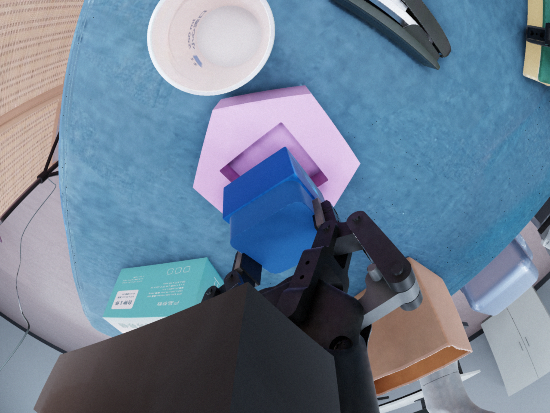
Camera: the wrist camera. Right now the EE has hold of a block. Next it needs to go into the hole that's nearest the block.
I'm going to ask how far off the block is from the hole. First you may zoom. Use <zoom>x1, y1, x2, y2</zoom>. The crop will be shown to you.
<zoom>160, 80, 380, 300</zoom>
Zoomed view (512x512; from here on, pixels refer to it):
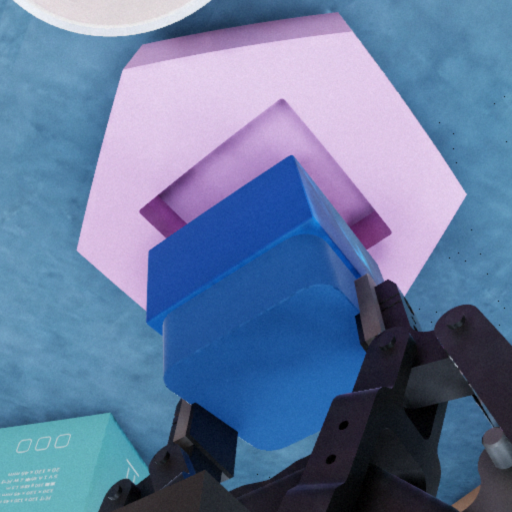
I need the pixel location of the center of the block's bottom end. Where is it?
(267, 258)
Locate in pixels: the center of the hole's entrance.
(267, 221)
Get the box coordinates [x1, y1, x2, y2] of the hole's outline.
[137, 97, 393, 321]
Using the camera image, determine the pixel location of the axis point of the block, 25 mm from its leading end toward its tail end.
(276, 302)
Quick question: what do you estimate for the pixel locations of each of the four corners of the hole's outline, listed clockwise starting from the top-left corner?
(137, 211), (282, 97), (393, 233), (255, 321)
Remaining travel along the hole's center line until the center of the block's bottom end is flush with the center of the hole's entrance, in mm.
7.4 mm
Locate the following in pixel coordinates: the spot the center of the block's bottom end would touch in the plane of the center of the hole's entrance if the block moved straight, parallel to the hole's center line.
(267, 248)
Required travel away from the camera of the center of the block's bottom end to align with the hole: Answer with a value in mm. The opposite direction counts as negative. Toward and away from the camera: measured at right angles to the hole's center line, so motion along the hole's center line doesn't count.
-12.2
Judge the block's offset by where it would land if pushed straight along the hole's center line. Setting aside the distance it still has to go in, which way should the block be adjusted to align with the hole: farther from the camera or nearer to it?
Nearer
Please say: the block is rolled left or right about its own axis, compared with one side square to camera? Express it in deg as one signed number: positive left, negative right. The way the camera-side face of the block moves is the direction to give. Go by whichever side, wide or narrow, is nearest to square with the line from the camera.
25.7
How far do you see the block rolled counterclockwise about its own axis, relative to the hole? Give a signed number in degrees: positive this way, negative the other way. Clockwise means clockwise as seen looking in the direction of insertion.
-3.9
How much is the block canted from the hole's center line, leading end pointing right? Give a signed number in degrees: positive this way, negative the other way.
-6.4
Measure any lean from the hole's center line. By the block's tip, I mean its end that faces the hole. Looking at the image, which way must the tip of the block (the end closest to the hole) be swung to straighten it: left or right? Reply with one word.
right
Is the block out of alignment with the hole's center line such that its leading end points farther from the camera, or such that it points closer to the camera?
closer
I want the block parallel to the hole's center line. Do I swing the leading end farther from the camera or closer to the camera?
farther
